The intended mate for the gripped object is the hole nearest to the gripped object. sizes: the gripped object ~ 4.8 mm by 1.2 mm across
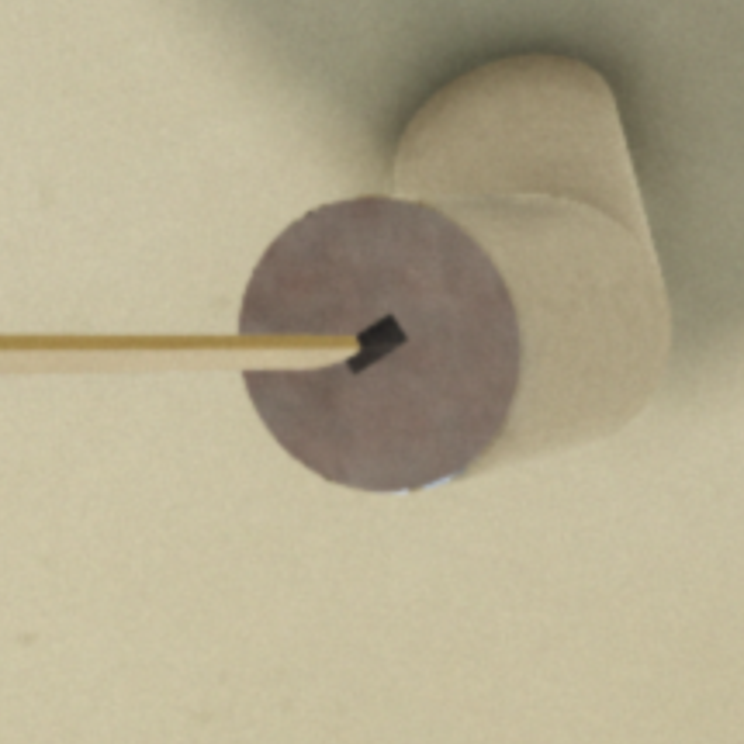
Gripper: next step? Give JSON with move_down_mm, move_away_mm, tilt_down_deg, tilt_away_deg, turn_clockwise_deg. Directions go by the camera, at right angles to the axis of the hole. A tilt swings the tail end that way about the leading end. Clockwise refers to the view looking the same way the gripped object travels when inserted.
{"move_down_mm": -0.4, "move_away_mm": 7.5, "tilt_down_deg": 3, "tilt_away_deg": -2, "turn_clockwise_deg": -8}
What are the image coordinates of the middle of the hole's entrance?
[372, 344]
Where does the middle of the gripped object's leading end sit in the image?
[344, 352]
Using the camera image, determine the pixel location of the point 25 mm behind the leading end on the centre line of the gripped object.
[196, 353]
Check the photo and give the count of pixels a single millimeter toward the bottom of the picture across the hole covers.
10.3
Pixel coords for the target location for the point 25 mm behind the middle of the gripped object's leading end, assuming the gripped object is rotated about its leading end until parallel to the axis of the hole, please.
[208, 369]
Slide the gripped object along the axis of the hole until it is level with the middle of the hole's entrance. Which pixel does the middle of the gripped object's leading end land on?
[447, 338]
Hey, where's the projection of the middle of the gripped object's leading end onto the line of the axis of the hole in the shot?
[265, 357]
